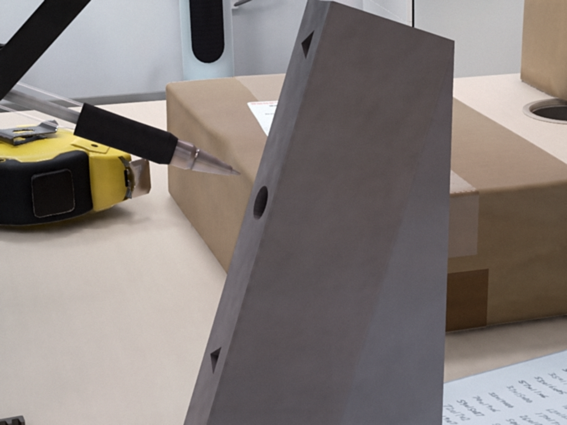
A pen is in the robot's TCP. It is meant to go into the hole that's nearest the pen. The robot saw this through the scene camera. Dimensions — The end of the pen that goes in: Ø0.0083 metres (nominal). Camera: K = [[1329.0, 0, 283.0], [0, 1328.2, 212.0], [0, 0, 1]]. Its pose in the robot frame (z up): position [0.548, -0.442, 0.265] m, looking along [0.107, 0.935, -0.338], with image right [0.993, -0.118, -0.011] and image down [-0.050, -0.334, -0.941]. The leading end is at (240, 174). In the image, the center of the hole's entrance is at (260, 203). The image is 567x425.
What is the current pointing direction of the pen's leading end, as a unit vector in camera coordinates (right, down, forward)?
[0.94, 0.32, 0.15]

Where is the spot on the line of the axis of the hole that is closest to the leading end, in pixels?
(231, 195)

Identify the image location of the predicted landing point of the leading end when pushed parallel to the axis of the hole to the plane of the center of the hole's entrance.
(269, 182)

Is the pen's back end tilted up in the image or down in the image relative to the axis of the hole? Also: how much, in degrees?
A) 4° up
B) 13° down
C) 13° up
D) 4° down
A

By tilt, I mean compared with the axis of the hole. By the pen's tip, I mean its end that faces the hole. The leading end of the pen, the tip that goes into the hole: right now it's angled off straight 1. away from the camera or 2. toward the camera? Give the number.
2

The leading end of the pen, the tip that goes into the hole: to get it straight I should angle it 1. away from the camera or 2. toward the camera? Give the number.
1

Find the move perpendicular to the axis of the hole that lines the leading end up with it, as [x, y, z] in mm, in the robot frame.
[-2.8, 0.7, -7.1]

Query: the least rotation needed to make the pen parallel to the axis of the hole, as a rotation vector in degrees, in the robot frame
[5, -1, 12]

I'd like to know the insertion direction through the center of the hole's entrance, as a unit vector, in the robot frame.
[0.92, 0.15, -0.35]

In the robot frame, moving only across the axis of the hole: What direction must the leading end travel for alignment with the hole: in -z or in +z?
-z

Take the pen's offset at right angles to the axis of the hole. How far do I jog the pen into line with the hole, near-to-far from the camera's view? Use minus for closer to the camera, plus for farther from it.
+2.8 mm

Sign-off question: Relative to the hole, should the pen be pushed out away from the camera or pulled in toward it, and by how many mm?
Out away from the camera, 2.8 mm
